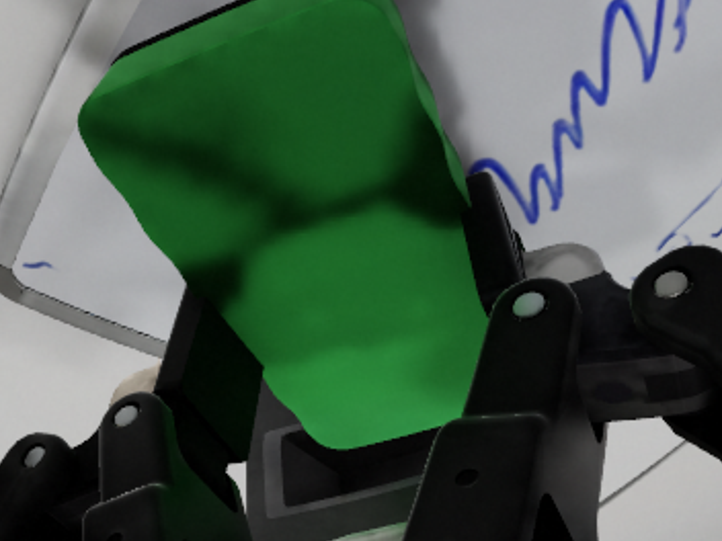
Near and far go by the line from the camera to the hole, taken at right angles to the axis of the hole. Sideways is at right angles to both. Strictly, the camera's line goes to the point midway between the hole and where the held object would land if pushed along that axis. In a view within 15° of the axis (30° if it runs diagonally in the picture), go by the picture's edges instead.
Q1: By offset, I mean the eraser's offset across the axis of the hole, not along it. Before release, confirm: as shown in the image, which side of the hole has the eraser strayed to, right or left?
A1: Right
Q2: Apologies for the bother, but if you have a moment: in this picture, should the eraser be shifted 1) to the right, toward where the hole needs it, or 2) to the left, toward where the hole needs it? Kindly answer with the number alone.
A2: 2
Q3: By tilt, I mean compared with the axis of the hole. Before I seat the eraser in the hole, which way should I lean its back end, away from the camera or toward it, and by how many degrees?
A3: Toward the camera, by 4 degrees.
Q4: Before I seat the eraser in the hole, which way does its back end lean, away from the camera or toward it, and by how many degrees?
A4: Away from the camera, by 4 degrees.
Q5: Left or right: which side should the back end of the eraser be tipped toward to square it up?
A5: Left
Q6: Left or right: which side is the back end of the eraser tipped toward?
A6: Right
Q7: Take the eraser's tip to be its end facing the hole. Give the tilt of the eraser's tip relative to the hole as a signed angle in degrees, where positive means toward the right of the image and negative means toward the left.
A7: -8°
